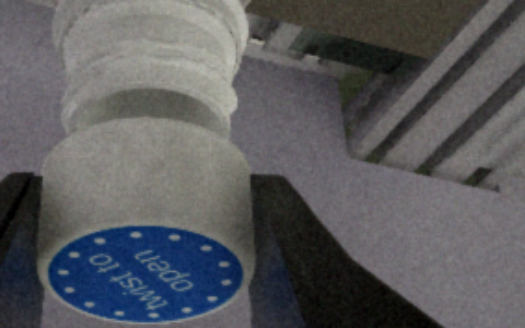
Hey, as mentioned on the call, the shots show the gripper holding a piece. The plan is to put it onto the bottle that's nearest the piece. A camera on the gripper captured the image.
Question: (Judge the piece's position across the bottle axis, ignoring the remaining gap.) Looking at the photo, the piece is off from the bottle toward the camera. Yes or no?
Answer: Yes
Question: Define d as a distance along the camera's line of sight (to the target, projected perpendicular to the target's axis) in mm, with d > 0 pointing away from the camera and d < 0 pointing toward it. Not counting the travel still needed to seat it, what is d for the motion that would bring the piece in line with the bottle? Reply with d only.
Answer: 2.0
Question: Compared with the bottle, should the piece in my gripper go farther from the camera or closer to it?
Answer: It should go farther from the camera.
